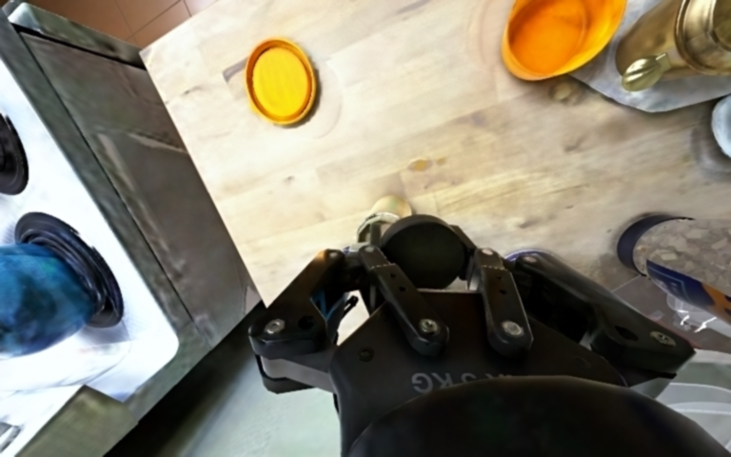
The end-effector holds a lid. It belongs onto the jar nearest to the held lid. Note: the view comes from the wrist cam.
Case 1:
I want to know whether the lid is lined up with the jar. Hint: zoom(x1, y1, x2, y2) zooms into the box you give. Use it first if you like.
zoom(300, 150, 530, 380)
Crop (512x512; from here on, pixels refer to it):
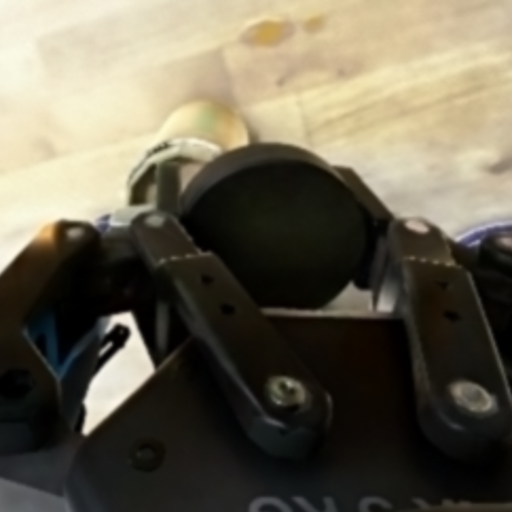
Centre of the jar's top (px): (184,212)
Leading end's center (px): (262,225)
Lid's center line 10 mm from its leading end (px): (268,242)
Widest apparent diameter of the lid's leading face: 179 px
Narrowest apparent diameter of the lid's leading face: 154 px
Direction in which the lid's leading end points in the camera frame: [0.04, -0.38, 0.92]
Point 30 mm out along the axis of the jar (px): (172,250)
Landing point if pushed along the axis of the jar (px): (259,190)
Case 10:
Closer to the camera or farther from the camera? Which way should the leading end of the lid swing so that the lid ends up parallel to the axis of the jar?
Farther
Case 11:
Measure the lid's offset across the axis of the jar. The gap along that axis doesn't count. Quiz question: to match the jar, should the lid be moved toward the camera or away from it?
Away from it
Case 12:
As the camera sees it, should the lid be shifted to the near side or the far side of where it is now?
the far side
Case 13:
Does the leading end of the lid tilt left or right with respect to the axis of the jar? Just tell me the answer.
Left
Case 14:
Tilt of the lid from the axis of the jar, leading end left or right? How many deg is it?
9° left
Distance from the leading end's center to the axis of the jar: 27 mm
